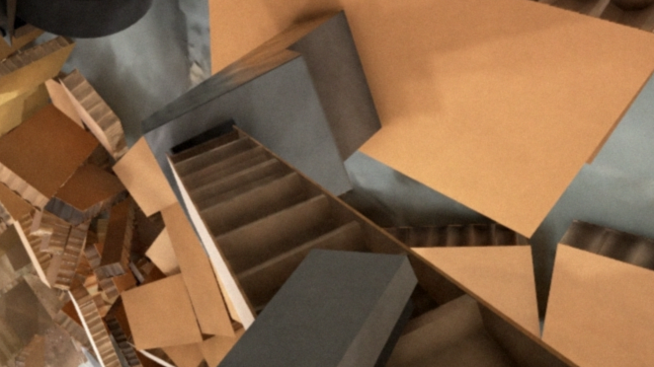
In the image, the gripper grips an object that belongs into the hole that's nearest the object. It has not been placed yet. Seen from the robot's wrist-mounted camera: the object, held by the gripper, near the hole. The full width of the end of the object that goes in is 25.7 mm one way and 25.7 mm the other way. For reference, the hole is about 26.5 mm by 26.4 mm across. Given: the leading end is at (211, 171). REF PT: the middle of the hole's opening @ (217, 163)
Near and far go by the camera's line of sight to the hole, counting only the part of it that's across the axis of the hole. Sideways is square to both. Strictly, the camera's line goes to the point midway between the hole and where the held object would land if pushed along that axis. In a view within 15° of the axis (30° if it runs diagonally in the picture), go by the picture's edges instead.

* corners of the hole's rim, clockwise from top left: (169, 148), (235, 115), (263, 178), (200, 209)
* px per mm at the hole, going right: 2.7
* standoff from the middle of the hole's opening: 4.8 mm
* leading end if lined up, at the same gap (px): (219, 167)
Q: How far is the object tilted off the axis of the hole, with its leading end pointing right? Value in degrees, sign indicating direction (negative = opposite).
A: -4
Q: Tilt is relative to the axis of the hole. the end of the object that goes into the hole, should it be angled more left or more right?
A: right
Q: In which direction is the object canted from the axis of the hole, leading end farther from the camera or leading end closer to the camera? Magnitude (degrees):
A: farther, 1 deg
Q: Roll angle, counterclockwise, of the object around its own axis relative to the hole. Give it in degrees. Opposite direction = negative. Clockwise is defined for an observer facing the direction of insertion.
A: -6
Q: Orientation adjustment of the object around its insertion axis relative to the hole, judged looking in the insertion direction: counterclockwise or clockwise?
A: counterclockwise
